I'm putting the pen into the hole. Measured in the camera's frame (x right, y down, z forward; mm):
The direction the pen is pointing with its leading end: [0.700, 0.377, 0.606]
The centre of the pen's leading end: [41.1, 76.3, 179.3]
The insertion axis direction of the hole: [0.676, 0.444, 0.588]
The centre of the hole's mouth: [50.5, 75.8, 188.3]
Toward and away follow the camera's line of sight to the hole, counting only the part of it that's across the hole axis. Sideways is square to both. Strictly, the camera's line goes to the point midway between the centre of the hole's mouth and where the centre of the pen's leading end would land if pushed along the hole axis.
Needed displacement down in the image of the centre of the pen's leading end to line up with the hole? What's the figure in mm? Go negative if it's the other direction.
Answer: -6.2
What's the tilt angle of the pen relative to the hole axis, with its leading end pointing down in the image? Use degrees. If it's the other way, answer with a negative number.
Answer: -4
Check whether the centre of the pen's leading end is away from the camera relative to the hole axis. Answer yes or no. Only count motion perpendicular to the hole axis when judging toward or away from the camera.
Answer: no
